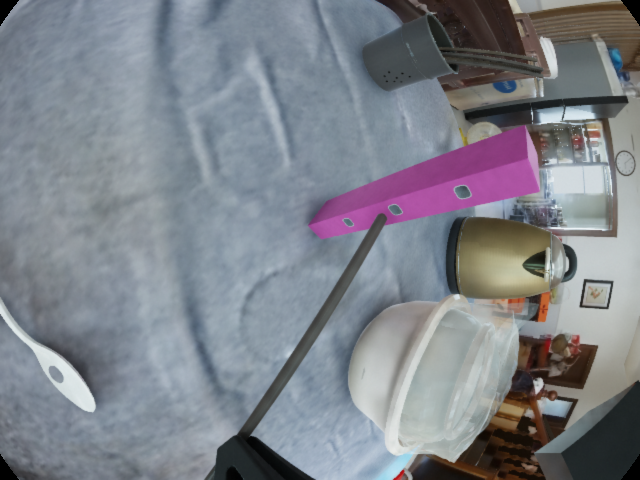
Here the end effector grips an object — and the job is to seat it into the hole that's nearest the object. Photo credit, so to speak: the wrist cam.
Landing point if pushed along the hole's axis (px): (387, 208)
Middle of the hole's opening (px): (395, 209)
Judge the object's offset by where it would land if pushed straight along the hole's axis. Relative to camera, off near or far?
Far
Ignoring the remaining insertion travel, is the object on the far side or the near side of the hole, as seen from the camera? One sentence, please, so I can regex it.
It is on the far side.
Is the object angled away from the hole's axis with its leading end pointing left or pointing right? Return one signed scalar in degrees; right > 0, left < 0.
-1
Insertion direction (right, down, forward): [0.53, -0.73, 0.43]
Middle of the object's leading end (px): (382, 216)
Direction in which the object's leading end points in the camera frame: [0.52, -0.74, 0.43]
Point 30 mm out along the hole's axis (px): (374, 247)
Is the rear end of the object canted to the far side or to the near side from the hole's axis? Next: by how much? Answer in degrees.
0 degrees
